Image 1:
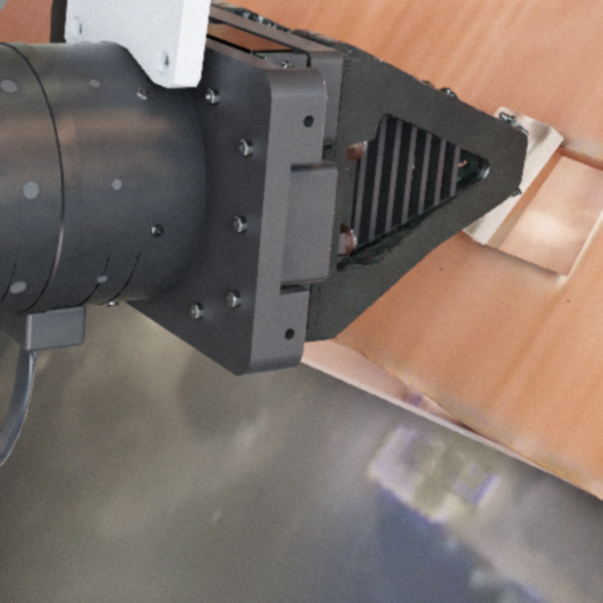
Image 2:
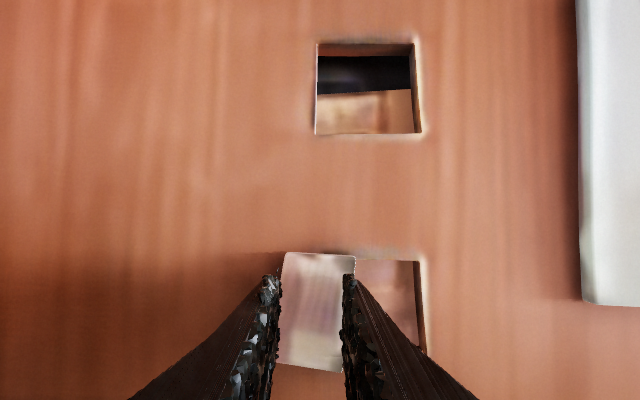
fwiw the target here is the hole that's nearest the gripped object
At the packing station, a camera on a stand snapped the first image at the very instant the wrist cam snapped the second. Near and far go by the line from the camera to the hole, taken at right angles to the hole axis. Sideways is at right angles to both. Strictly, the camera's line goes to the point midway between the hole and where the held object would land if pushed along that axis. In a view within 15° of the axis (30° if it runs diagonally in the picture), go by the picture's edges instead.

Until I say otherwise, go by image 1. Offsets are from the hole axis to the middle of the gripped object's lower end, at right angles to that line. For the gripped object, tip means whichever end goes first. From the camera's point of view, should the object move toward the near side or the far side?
Toward the near side.
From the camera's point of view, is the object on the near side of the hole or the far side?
The far side.
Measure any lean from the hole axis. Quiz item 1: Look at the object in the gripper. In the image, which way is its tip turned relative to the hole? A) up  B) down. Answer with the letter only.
B
